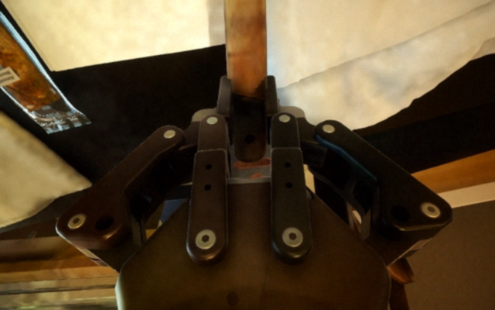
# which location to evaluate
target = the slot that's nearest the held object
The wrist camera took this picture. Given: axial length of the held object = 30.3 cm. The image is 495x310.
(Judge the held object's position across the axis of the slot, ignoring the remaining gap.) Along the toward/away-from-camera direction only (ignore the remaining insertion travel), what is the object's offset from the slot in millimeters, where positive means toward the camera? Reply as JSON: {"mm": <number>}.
{"mm": -2.2}
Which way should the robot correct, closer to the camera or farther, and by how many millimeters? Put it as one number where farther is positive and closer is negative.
-2.2 mm
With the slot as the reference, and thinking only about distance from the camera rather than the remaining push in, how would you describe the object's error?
Further from the camera than the target
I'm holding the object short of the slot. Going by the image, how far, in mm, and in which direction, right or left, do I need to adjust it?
2.6 mm, right
